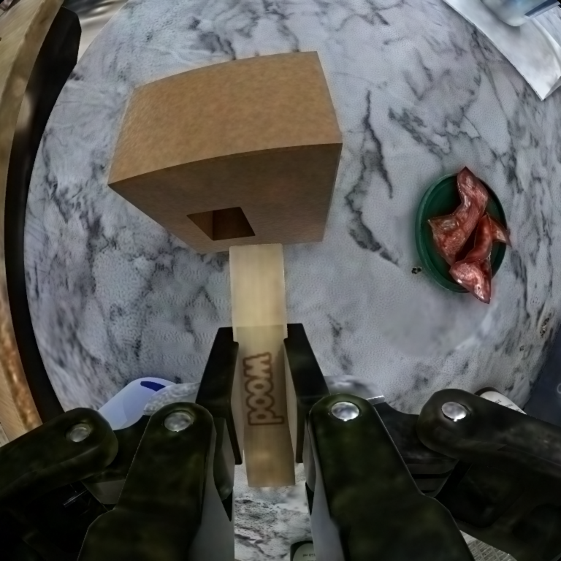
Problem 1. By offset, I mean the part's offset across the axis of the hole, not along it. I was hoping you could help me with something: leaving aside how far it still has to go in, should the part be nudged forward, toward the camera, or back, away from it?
back

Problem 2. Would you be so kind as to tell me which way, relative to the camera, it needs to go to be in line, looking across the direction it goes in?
Away from the camera

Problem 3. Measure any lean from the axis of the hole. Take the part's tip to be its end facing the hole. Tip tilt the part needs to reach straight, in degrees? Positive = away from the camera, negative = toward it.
+5°

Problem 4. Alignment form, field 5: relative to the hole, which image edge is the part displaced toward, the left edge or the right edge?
Right edge

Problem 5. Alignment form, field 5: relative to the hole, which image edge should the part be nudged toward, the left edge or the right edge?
Left edge

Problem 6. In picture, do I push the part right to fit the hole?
No
